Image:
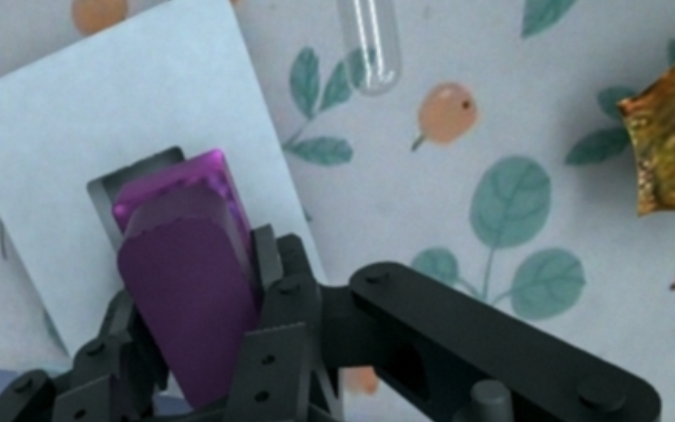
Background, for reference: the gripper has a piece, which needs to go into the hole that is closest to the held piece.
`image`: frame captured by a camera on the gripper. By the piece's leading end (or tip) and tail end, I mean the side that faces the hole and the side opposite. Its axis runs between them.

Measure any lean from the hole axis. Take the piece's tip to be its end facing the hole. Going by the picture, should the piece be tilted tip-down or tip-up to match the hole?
tip-down

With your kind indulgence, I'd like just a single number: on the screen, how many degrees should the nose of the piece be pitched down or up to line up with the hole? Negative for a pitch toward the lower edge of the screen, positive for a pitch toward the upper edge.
-14°

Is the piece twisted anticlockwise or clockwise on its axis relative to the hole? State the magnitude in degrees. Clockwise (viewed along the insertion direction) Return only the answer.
clockwise, 1 degree

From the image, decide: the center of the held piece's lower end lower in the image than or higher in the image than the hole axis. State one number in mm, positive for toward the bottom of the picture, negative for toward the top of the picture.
-2.2

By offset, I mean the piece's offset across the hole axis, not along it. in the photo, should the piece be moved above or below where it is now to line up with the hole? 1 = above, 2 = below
2

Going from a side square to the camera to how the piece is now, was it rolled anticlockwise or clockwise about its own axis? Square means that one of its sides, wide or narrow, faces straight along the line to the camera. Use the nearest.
anticlockwise

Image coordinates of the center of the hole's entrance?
(169, 254)

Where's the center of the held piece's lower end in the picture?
(208, 257)

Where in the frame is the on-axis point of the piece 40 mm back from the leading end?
(206, 326)

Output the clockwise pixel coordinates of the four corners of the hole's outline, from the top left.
(83, 183), (179, 143), (249, 321), (160, 353)

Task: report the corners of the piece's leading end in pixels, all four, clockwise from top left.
(119, 185), (221, 146), (285, 320), (197, 347)

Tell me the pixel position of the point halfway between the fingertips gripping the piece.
(210, 283)

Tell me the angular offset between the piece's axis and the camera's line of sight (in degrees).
26 degrees

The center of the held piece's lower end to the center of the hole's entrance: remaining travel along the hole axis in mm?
Hard to tell when looking along the axis: probably 9 to 29 mm. A side view would settle it.

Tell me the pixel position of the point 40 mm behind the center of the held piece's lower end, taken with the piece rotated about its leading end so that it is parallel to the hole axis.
(203, 292)

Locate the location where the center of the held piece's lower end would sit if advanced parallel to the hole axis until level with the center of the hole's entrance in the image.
(209, 248)
